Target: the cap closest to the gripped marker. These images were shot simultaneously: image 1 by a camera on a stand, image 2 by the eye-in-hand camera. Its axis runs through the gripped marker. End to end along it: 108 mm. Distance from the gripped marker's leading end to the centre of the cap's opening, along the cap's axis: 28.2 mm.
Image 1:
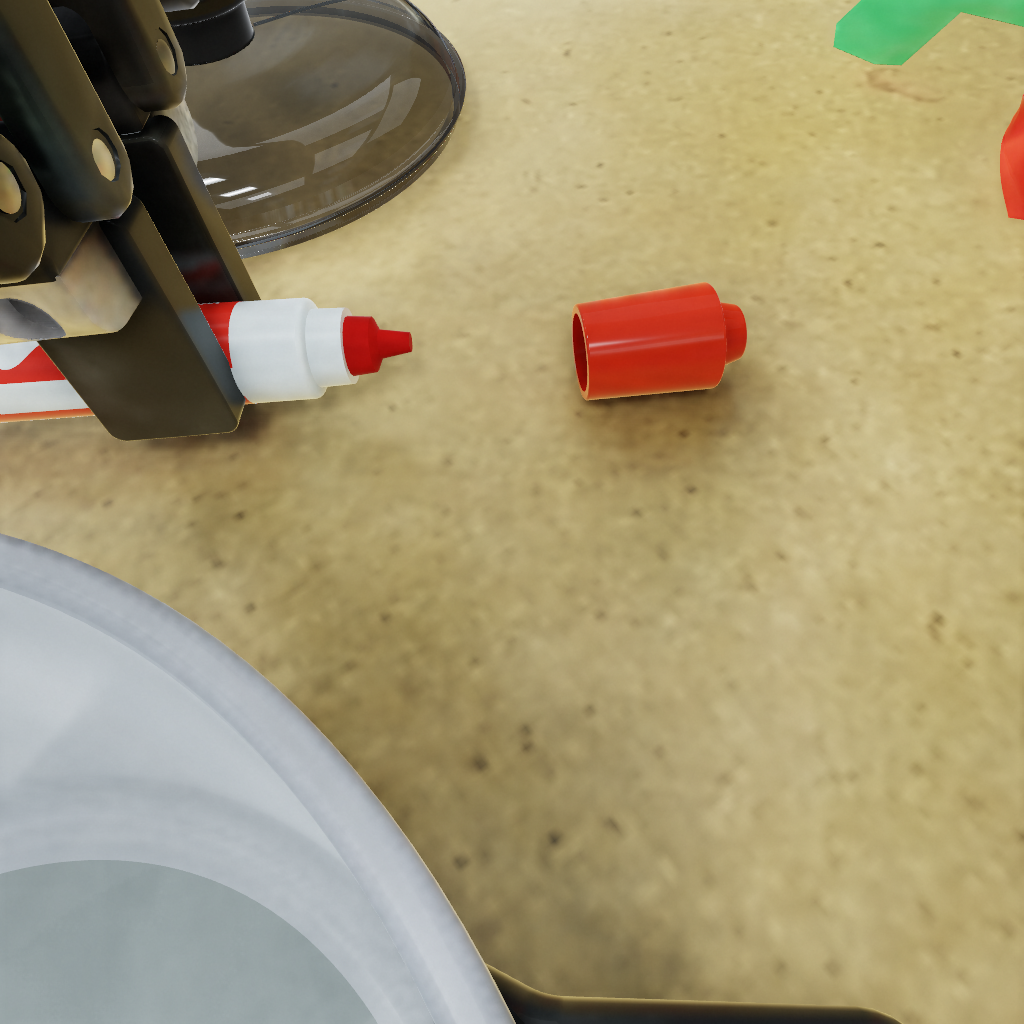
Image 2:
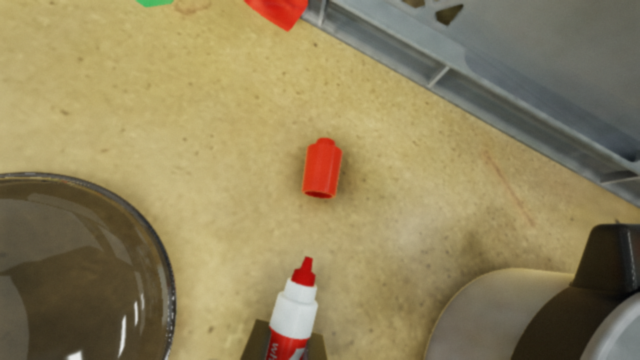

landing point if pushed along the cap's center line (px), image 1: (579, 319)
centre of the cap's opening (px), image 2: (318, 194)
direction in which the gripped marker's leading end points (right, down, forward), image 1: [1.00, -0.06, -0.05]
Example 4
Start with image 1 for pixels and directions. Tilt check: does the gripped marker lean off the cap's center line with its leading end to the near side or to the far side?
near side
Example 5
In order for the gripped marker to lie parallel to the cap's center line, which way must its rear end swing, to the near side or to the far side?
near side
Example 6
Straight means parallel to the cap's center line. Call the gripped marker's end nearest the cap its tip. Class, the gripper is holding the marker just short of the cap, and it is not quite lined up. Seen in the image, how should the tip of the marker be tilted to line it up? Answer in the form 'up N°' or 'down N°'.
up 3°
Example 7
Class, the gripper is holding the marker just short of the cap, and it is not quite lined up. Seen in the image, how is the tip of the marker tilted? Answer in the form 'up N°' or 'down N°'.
down 3°
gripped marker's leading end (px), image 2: (309, 257)
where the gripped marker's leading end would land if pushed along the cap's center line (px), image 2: (318, 191)
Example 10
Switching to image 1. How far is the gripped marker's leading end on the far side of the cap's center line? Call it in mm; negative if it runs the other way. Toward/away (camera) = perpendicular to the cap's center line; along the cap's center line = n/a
-4
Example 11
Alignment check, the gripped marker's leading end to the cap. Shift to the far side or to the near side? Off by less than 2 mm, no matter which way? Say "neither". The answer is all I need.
far side
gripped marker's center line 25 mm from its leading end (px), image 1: (261, 352)
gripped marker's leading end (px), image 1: (410, 341)
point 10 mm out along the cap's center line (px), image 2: (315, 215)
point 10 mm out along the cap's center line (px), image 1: (522, 360)
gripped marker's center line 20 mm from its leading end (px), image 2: (295, 309)
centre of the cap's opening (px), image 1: (579, 352)
